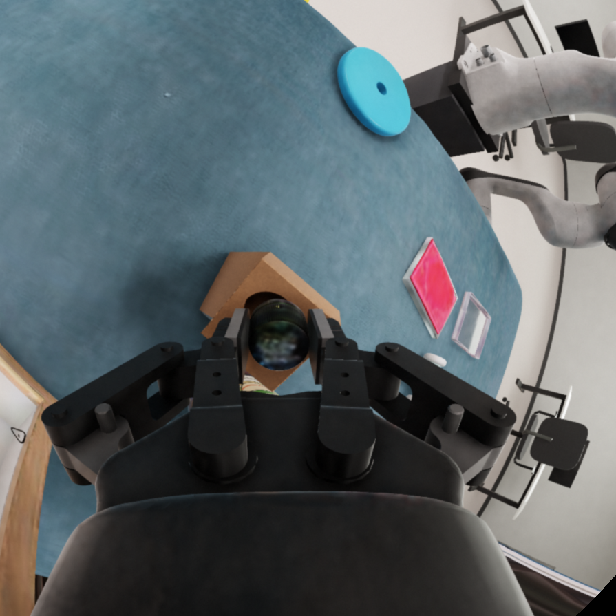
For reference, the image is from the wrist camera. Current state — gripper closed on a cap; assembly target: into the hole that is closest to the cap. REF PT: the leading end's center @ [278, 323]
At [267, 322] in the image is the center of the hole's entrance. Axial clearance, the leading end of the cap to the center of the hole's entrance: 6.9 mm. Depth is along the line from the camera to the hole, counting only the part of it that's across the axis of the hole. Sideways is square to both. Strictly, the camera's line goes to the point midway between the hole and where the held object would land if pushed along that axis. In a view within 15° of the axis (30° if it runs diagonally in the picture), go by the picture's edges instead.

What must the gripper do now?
Swing the cap's tail end 14° to the left and 7° nearer to the camera, pivoting on its leading end. Shift the cap 5.5 mm to the left and 4.6 mm further from the camera. Then push it straight in.
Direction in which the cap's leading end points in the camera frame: [-0.01, -0.42, 0.91]
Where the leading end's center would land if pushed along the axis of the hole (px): [279, 319]
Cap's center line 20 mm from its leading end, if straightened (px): [271, 338]
